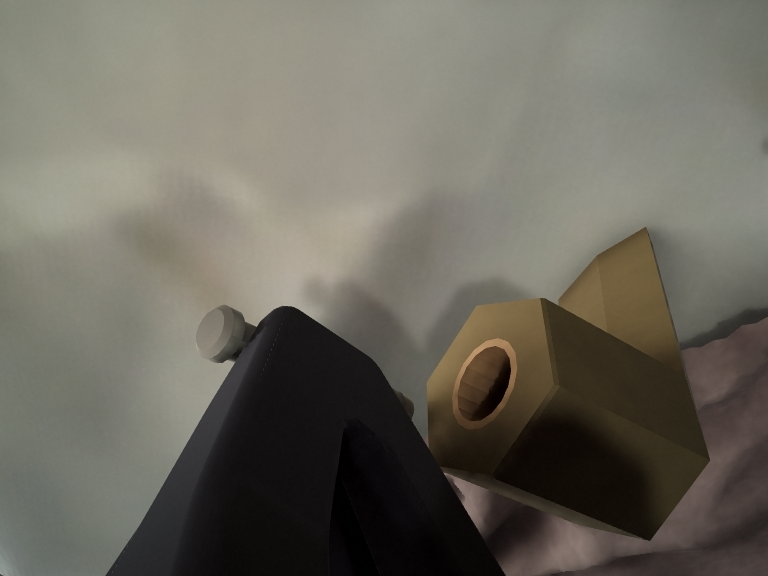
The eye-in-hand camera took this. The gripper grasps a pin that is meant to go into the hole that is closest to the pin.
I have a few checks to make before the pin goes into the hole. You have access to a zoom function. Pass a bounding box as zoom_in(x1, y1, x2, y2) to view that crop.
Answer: zoom_in(250, 300, 520, 570)
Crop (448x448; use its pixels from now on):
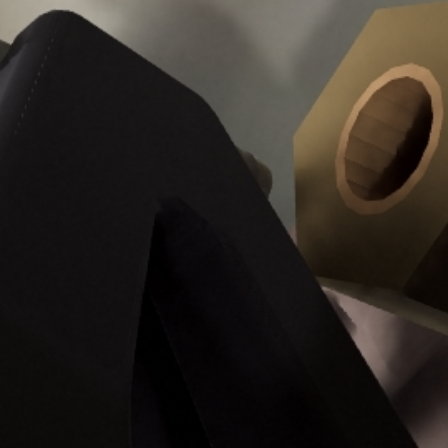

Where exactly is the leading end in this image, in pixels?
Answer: [253, 185]

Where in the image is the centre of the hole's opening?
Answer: [387, 138]

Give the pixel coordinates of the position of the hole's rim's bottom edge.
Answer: [360, 199]

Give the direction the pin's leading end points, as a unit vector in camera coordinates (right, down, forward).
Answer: [0.64, 0.37, 0.67]

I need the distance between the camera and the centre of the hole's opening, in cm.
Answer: 9.2 cm

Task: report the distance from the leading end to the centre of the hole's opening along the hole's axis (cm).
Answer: 0.3

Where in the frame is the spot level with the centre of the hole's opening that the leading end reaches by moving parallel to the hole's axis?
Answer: [284, 199]

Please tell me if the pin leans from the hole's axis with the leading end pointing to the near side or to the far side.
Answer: Far side

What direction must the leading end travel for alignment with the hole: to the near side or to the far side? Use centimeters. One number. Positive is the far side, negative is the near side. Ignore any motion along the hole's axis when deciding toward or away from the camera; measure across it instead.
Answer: -0.9

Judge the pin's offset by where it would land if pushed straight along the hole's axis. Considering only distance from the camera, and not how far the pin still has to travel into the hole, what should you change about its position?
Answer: Move it closer to the camera

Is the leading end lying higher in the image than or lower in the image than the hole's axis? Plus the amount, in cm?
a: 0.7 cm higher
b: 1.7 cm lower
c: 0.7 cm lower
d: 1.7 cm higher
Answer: c

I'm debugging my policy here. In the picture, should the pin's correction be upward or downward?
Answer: Upward

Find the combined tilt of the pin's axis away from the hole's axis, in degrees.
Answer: 17
